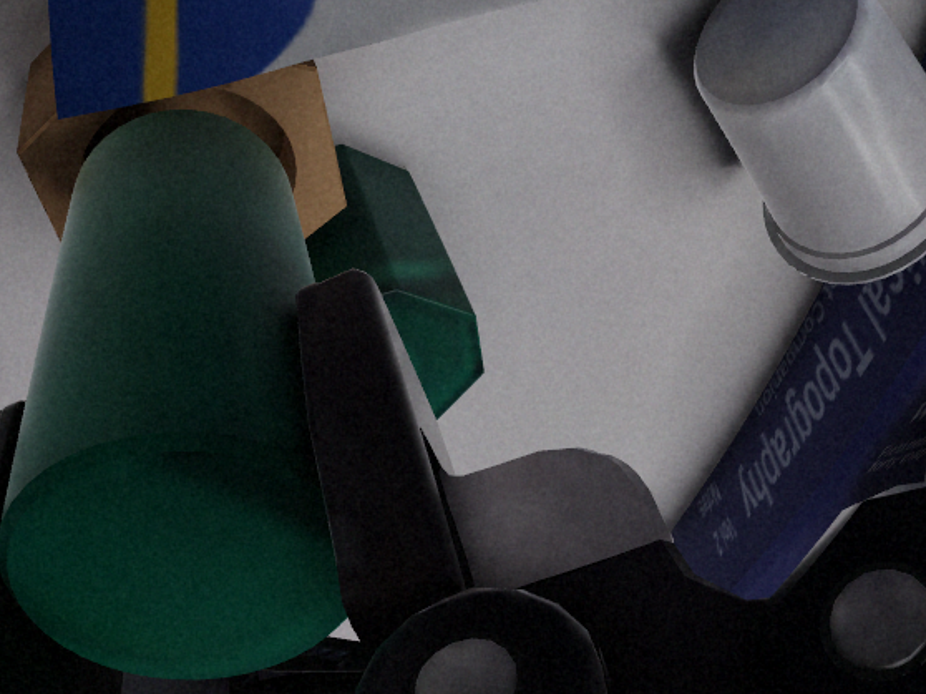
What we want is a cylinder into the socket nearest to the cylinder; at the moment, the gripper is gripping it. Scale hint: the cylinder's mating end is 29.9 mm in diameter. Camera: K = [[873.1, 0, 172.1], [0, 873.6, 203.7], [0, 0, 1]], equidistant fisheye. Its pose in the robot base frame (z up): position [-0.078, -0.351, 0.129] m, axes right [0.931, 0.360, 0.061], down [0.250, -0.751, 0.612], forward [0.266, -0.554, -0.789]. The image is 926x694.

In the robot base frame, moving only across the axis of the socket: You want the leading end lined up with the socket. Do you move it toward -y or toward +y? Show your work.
Move to the right ≈ 1.4 mm, along [0.89, 0.46, 0.00]
Move away from the viewer ≈ 3.4 mm, along [0.46, -0.89, 0.00]
y: 1.4 × 0.46 + 3.4 × -0.89 = -2.4 mm
=> -y
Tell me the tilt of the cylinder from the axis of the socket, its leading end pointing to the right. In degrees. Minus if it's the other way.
4
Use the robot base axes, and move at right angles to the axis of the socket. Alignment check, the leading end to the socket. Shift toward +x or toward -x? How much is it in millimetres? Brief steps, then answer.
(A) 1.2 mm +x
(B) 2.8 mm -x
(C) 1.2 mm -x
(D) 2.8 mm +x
Move to the right ≈ 1.4 mm, along [0.89, 0.46, 0.00]
Move away from the viewer ≈ 3.4 mm, along [0.46, -0.89, 0.00]
x: 1.4 × 0.89 + 3.4 × 0.46 = 2.8 mm
=> D
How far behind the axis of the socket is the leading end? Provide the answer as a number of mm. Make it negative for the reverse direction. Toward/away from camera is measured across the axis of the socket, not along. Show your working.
Leading end at (182, 213), socket at (188, 182)
Gap along the axis ≈ 11.3 mm
Pushed straight in, it lands at (176, 164)
Its miss has a component of 19.3 px toward the viewer
Scale that way ≈ 5.62 px/mm
Offset = 19.3 / 5.62 = 3.4 mm
=> -3.4
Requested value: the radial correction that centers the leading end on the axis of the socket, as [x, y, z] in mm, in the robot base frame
[2.8, -2.4, 0.0]
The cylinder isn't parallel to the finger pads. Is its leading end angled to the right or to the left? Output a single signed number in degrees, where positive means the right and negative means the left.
-1
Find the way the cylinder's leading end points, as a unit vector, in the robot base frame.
[0.16, -0.16, -0.97]
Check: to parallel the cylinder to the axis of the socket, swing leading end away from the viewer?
no
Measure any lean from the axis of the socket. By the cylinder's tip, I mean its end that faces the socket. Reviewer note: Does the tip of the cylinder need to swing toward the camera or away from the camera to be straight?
The tip needs to swing 12° toward the camera.
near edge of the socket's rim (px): (177, 87)
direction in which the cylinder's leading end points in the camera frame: [0.03, -0.44, 0.90]
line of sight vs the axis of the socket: 37°
